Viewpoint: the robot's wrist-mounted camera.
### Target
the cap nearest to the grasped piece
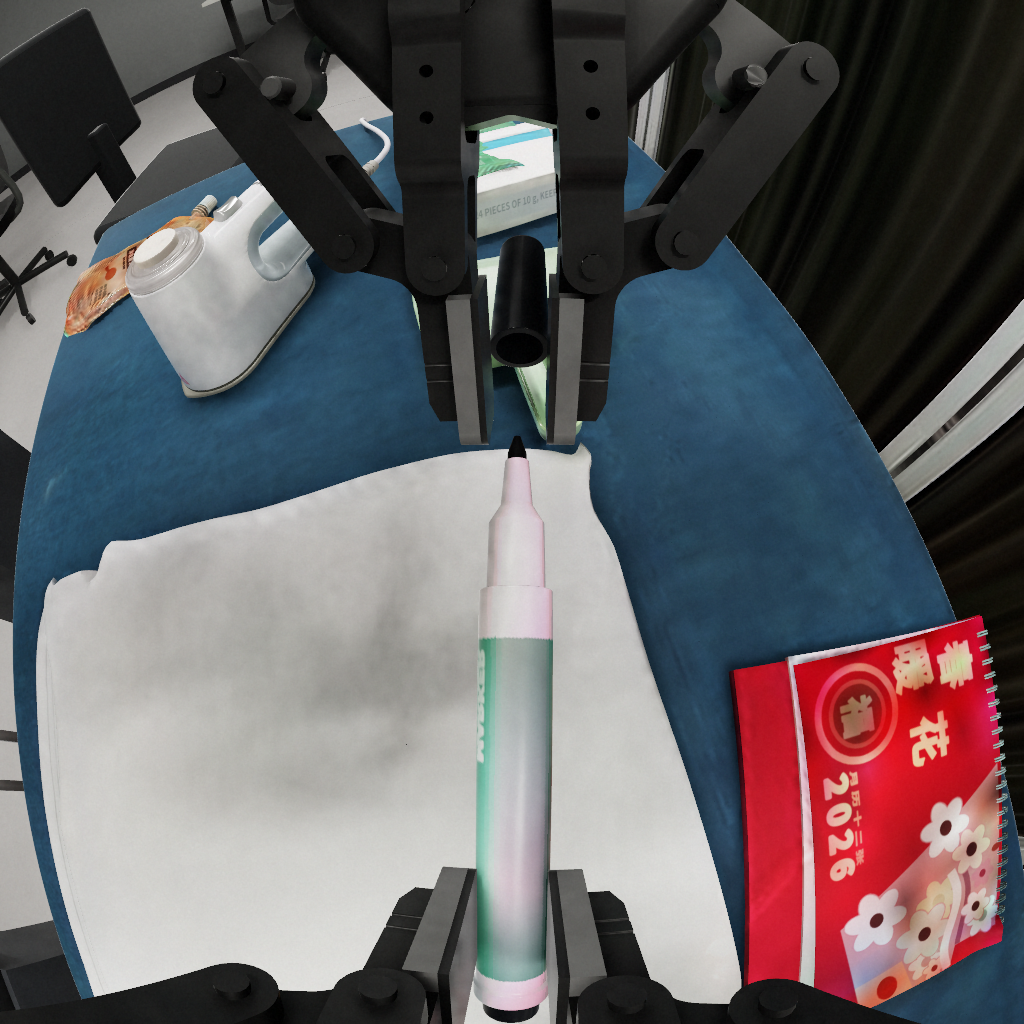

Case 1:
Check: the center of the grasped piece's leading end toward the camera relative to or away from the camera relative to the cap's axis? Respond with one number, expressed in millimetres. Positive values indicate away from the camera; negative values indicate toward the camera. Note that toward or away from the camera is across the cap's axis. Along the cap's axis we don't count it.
-5.2
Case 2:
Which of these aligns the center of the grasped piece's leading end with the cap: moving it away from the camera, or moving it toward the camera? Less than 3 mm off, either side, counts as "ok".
Away
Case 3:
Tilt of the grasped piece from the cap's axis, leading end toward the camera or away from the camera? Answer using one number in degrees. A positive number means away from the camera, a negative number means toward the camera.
-7
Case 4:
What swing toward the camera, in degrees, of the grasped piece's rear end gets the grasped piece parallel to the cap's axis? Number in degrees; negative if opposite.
+7
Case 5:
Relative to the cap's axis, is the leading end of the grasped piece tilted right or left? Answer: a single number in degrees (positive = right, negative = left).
-1
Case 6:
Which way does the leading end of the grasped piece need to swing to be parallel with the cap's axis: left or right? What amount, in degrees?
1° right
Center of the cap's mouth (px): x=519, y=349
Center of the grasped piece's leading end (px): x=517, y=437
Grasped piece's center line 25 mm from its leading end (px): x=516, y=547
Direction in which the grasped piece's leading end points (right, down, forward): [0.01, -0.95, 0.30]
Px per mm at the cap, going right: 3.8
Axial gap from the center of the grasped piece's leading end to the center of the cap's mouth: 31.1 mm
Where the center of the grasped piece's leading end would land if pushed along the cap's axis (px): x=520, y=335
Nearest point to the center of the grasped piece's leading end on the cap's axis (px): x=516, y=449
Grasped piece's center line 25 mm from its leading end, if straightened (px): x=513, y=542
